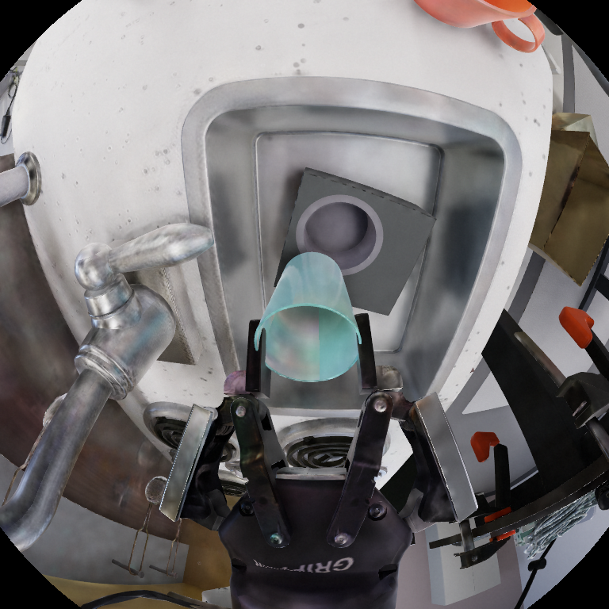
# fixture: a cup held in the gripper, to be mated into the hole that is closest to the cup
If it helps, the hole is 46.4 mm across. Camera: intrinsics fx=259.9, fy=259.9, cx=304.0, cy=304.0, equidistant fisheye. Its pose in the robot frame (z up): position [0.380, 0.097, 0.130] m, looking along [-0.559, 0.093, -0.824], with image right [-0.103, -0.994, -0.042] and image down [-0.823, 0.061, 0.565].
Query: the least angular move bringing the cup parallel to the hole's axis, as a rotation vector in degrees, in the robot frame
[0, -1, 0]
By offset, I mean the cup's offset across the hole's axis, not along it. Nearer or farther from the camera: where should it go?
nearer
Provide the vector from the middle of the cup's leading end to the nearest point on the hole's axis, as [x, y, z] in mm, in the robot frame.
[25.1, -19.6, 0.0]
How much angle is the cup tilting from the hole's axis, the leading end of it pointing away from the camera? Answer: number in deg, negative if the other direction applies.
1.3
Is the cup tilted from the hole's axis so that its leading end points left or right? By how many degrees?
Right, 0.3 degrees
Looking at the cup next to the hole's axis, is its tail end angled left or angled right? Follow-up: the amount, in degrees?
Left, 0.3 degrees
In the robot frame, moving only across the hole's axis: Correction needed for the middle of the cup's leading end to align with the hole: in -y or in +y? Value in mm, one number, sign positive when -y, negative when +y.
20
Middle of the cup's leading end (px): [312, 278]
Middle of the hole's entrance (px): [340, 237]
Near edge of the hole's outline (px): [337, 201]
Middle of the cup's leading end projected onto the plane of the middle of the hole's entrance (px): [312, 274]
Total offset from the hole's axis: 32 mm
